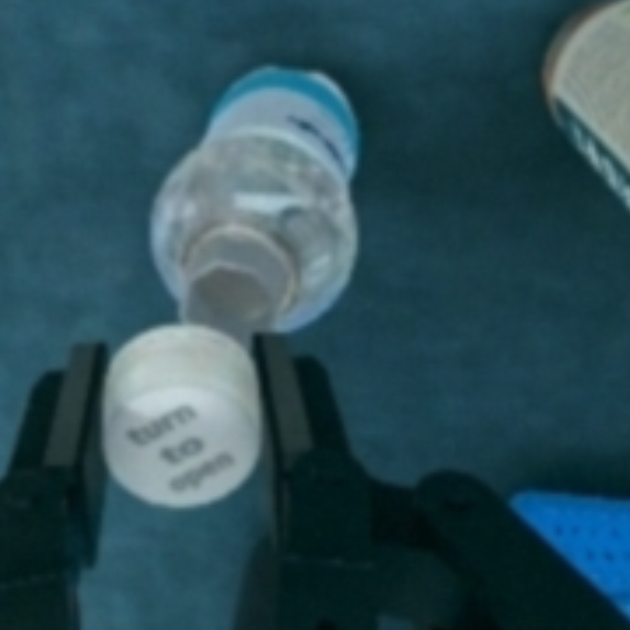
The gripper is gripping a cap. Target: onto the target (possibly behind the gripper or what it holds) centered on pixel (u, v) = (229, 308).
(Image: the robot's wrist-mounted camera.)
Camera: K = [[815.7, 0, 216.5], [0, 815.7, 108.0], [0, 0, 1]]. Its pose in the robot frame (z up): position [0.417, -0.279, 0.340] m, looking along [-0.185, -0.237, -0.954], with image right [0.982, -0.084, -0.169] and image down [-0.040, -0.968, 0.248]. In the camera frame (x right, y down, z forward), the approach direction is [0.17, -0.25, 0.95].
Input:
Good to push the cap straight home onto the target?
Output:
Not yet. Swing the cap's tail end 13 degrees to the left and 2 degrees nearer to the camera, pivoting on its leading end. Move the cap 4 mm to the right and 1 mm nearer to the camera. Then guide it straight on.

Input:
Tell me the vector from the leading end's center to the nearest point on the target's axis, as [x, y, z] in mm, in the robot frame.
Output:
[4.3, -0.4, 0.0]

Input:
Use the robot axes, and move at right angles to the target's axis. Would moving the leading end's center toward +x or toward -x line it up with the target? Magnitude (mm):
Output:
+x, 4 mm

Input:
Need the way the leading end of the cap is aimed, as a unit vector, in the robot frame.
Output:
[-0.20, 0.12, -0.97]
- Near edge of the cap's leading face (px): [203, 325]
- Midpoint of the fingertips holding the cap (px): [181, 394]
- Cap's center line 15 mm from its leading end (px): [182, 442]
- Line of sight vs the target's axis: 30 degrees
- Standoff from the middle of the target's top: 34 mm
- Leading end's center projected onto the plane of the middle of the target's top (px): [211, 306]
